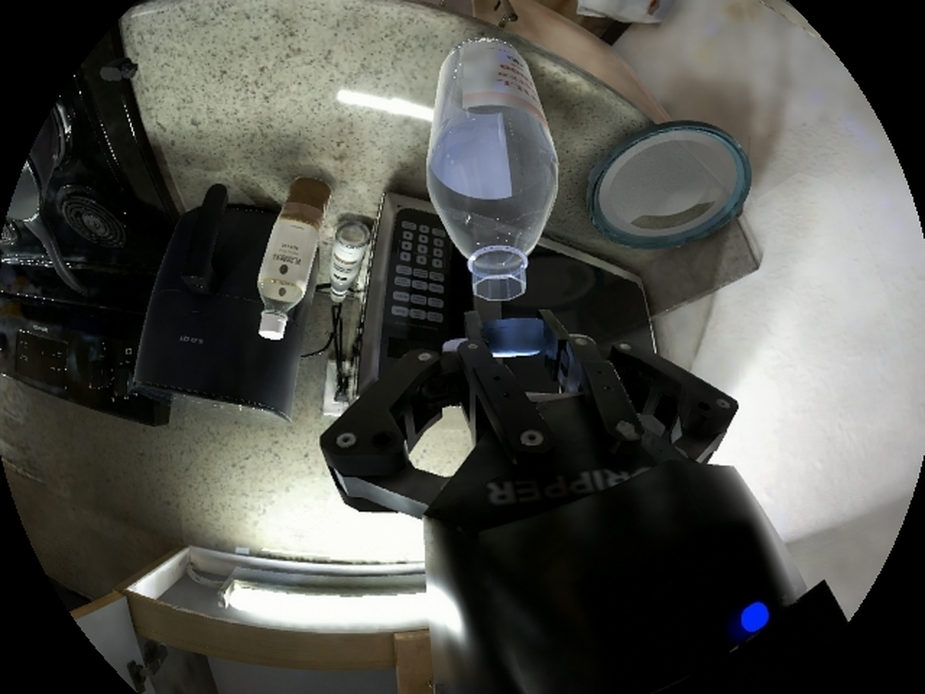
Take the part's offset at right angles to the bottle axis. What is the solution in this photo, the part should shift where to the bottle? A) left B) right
A
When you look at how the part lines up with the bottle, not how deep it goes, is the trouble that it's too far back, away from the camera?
Yes
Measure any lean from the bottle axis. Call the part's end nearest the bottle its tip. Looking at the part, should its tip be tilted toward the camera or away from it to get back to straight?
away
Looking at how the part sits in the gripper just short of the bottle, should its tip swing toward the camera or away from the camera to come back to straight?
Its tip should swing 15° away from the camera.
